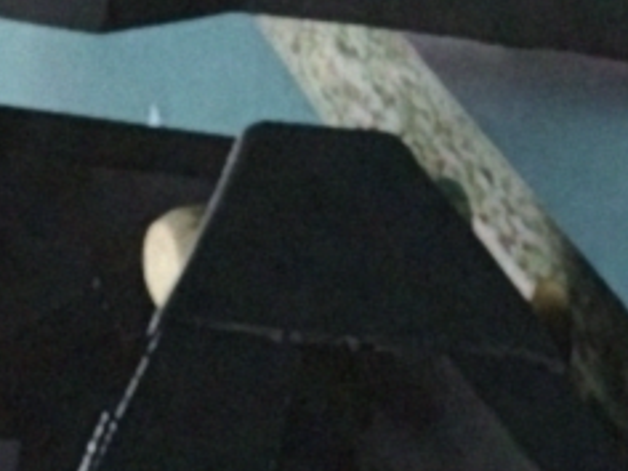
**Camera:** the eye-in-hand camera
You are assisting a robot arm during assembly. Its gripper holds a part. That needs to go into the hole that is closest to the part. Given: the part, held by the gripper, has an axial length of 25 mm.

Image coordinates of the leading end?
(456, 218)
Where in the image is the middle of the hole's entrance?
(549, 329)
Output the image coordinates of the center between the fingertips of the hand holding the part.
(205, 230)
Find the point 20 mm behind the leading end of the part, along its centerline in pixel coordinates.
(219, 255)
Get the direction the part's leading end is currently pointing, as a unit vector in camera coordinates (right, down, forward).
[0.86, -0.02, 0.51]
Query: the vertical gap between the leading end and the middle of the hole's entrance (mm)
8.2 mm
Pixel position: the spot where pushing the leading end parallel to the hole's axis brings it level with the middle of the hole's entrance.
(551, 221)
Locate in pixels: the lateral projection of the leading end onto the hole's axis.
(453, 328)
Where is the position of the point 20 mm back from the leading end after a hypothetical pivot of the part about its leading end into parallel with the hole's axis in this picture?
(208, 209)
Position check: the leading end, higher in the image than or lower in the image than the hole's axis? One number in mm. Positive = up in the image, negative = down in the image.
8.2
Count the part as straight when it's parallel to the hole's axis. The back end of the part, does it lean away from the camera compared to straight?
No
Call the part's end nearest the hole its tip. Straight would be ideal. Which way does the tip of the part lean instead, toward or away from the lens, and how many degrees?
Away from the lens, 6°
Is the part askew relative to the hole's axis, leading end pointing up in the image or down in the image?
up
